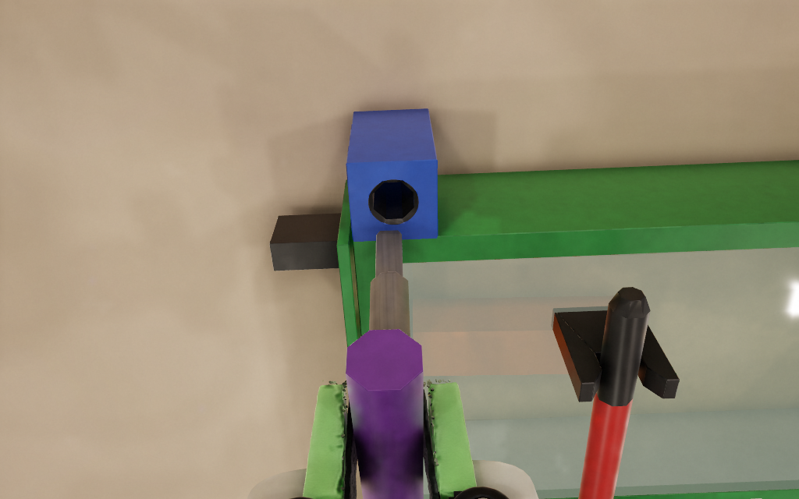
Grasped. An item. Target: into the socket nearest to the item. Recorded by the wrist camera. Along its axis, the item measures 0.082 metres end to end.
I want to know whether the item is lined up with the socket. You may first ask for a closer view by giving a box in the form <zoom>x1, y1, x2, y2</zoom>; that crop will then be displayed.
<zoom>310, 140, 490, 320</zoom>
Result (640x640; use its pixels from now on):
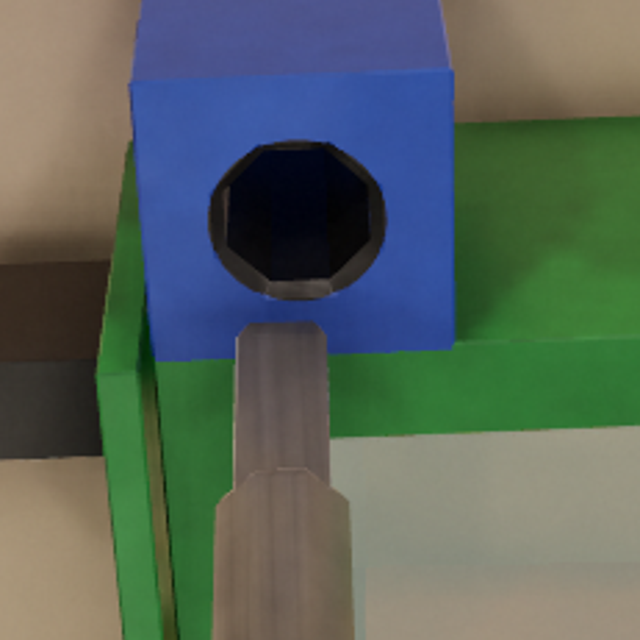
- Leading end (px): (282, 345)
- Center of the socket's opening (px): (297, 222)
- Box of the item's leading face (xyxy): [241, 315, 322, 376]
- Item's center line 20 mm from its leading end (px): (283, 506)
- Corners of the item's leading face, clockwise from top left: (241, 317), (320, 315), (322, 373), (245, 376)
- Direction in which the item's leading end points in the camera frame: [-0.02, -0.68, 0.74]
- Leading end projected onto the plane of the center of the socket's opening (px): (282, 321)
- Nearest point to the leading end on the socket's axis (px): (297, 245)

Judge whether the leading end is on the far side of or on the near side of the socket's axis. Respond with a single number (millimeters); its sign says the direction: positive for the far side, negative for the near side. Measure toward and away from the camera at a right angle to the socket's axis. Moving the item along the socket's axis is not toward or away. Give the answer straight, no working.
10.1

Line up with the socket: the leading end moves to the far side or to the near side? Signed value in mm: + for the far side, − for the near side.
-10.1

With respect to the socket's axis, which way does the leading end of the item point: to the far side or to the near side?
Near side

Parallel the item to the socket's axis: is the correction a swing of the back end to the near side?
Yes
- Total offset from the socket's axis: 10.2 mm
